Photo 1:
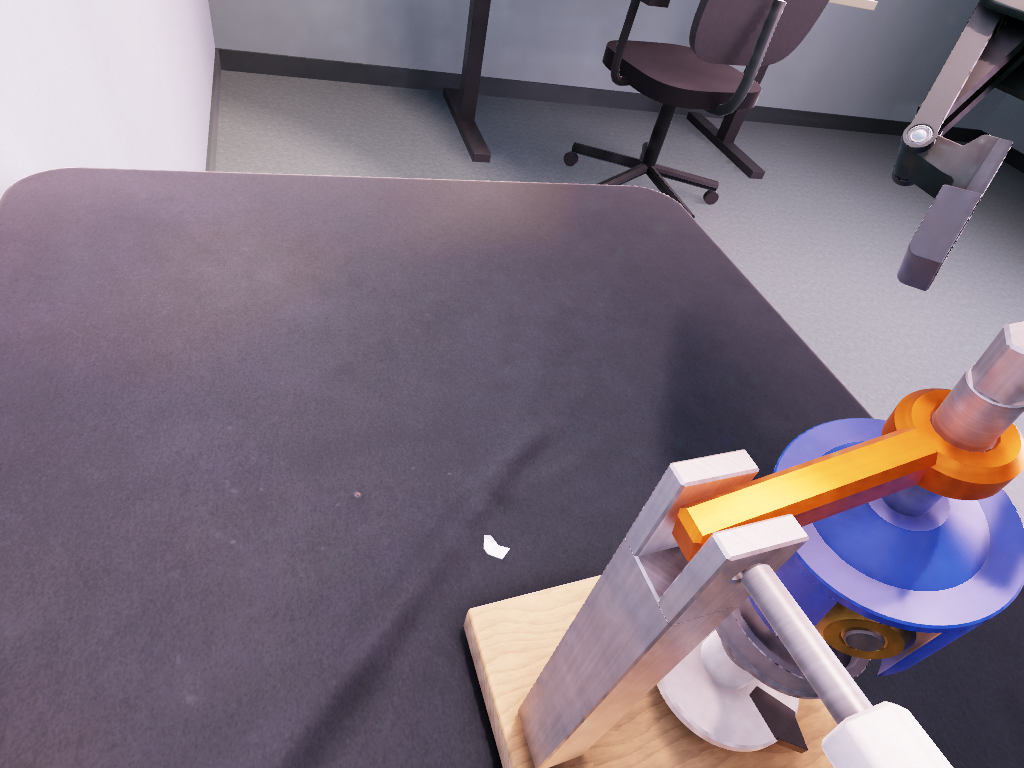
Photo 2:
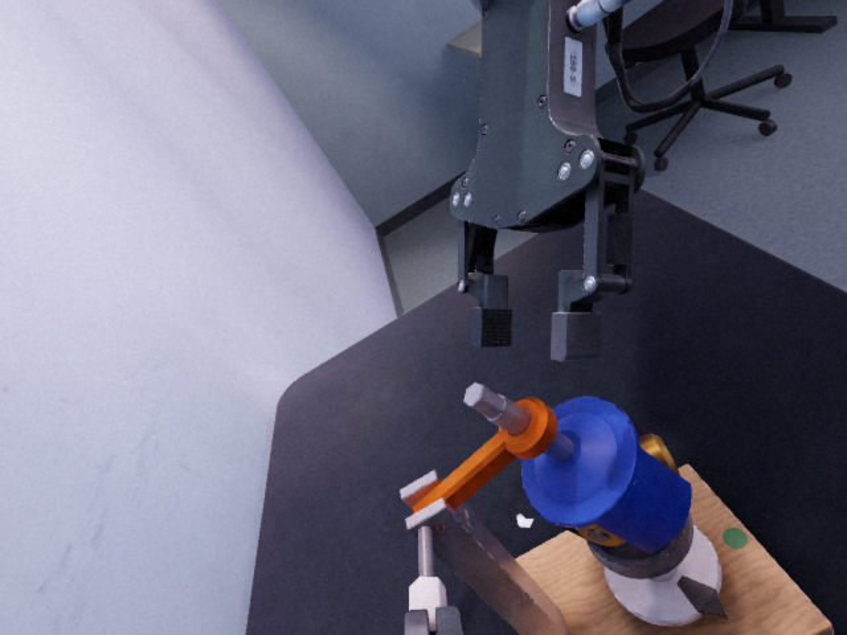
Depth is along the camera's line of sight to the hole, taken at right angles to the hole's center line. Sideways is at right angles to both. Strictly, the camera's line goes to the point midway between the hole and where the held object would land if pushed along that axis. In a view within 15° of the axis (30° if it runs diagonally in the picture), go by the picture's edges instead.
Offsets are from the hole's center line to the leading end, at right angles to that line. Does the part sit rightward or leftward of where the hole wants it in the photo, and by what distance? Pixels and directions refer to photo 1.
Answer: Rightward, 1 mm
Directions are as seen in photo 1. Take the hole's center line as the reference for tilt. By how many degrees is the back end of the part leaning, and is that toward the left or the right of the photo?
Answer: 3°, toward the right.
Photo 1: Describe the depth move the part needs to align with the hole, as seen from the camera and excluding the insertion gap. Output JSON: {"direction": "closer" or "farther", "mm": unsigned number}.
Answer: {"direction": "farther", "mm": 7}
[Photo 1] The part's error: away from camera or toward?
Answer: Toward the camera.
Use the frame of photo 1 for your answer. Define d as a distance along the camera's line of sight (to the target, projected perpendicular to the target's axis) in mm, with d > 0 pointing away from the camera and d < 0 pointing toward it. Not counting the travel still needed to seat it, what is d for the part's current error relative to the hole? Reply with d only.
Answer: -7
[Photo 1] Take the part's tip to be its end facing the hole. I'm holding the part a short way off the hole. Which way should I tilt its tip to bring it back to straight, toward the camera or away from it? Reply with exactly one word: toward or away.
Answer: toward
